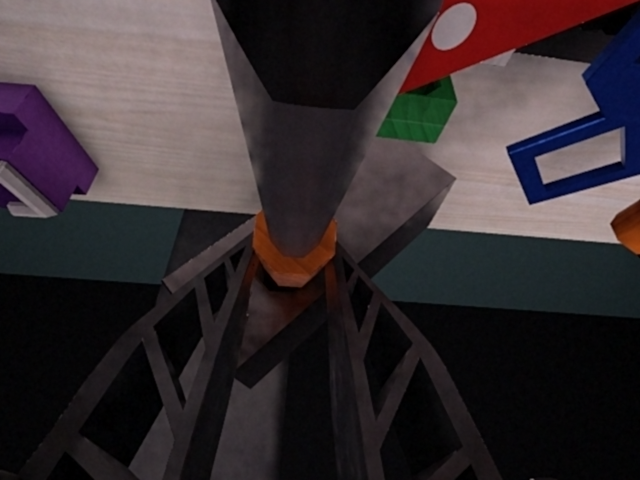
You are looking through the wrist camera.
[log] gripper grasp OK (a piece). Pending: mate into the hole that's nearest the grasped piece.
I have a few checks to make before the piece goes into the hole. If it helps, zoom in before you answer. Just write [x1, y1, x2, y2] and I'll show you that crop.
[180, 30, 490, 340]
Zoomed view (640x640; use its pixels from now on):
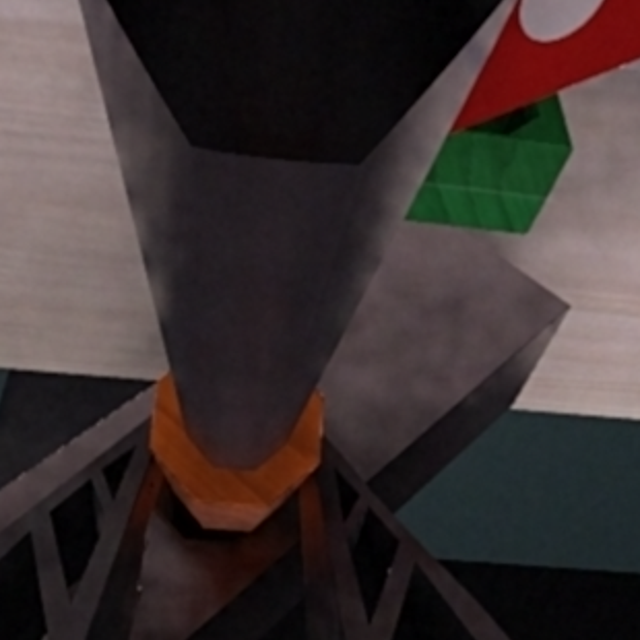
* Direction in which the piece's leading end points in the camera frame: [-0.10, 0.20, 0.97]

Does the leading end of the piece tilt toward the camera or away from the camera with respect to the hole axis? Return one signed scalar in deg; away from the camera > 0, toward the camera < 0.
19.0

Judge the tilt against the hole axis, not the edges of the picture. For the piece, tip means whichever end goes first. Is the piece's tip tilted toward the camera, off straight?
No.

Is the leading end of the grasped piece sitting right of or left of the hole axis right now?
Right

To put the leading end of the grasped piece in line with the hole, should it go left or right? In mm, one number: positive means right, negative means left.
-3.0
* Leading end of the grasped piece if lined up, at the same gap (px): [212, 476]
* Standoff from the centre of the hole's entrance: 4.0 mm
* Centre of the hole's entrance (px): [214, 488]
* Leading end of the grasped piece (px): [231, 475]
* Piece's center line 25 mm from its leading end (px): [235, 445]

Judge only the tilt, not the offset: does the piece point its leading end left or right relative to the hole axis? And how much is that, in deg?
1.2 degrees left
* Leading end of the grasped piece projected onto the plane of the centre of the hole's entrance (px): [232, 486]
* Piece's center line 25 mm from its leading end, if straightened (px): [223, 384]
